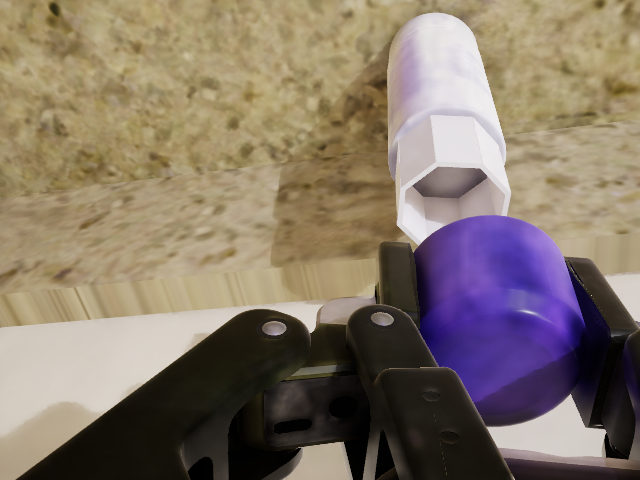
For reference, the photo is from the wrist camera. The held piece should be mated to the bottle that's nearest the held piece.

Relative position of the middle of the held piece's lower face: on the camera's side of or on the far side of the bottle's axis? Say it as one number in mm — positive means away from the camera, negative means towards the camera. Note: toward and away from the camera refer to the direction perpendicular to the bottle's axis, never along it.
-2.6

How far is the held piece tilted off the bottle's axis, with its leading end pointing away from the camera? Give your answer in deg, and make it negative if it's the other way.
+1

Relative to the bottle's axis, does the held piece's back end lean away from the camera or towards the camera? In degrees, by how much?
Towards, 1°
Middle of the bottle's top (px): x=453, y=209
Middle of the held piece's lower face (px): x=482, y=277
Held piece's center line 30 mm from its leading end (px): x=500, y=371
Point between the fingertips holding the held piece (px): x=478, y=282
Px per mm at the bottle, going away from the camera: 3.1
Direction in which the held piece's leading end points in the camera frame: [0.07, -0.57, 0.82]
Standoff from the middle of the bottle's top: 33.8 mm
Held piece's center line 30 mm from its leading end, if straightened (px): x=500, y=373
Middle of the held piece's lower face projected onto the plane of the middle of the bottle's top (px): x=468, y=198
